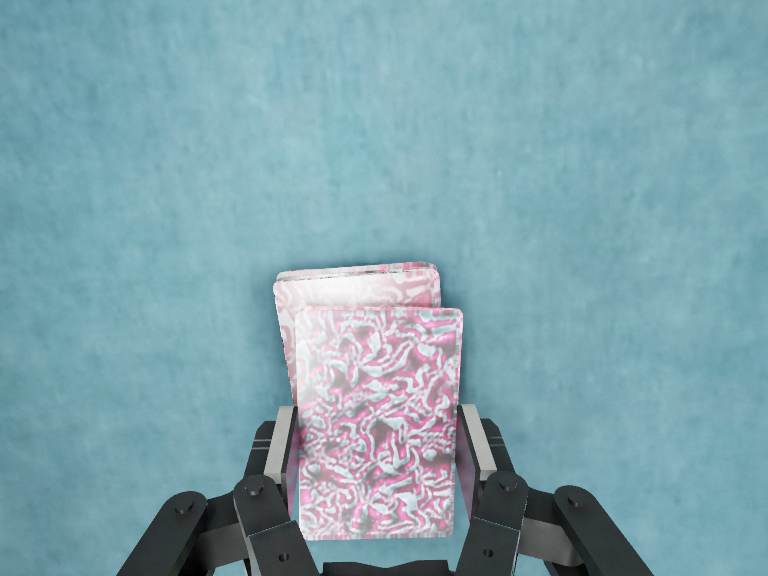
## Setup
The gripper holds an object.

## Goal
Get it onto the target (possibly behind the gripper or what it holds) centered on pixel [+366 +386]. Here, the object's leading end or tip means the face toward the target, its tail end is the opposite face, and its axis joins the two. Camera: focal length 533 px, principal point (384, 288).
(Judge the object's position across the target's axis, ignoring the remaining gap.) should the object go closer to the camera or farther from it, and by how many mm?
closer to the camera, 8.5 mm

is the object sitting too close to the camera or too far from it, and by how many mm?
too far from the camera, 8.5 mm

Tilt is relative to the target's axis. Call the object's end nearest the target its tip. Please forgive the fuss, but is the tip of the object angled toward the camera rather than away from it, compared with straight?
No

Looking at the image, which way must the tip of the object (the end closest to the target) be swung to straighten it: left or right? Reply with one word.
right

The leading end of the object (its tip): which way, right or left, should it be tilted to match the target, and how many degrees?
Right, 3°

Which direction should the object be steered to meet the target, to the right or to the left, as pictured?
It should be steered to the left.

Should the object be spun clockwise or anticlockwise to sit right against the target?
anticlockwise

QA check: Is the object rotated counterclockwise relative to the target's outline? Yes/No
No

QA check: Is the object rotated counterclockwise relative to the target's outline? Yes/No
No
